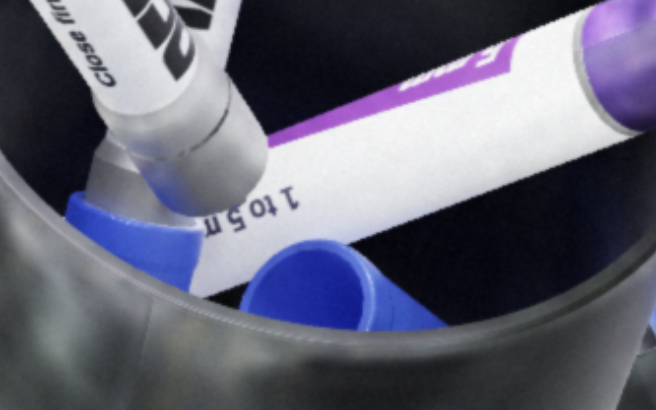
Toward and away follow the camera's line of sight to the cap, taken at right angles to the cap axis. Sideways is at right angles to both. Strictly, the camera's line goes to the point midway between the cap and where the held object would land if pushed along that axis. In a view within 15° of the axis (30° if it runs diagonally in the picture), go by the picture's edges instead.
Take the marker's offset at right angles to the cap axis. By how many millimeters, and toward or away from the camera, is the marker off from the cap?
1 mm toward the camera.
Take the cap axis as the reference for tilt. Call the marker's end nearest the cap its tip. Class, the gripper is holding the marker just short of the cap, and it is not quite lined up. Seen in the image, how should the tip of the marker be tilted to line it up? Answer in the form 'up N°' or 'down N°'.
up 11.9°
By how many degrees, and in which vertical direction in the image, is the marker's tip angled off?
11.9° down
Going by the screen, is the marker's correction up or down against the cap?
The correction is down on the screen.
